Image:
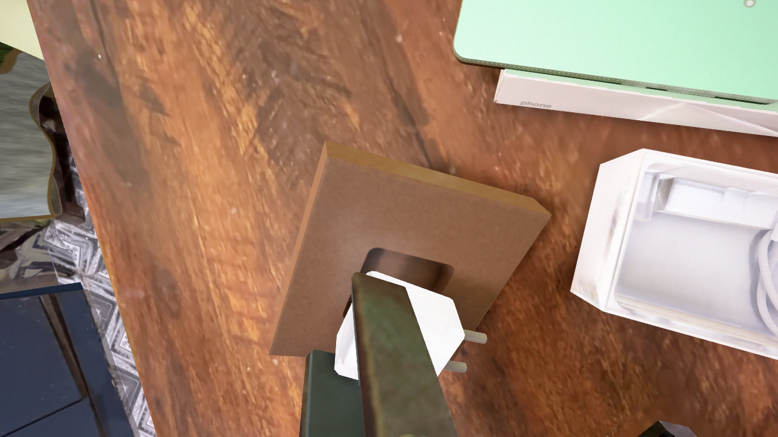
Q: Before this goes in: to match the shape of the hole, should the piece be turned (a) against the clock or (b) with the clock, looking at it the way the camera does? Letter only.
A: a
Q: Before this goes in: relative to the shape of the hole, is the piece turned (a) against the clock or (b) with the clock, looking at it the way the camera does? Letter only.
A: b
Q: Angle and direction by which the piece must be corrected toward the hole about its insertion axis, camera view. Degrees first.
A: 2° counterclockwise
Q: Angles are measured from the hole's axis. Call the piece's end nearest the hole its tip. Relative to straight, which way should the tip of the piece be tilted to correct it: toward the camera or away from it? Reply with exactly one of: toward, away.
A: toward
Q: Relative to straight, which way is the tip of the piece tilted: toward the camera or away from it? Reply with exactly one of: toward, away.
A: away
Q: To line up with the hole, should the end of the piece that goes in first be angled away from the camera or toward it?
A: toward
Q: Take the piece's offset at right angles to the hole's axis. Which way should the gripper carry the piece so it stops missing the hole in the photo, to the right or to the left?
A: It should carry it to the right.
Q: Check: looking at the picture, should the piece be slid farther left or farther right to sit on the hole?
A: Farther right
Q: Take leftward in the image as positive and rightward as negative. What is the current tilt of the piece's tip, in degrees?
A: -7°
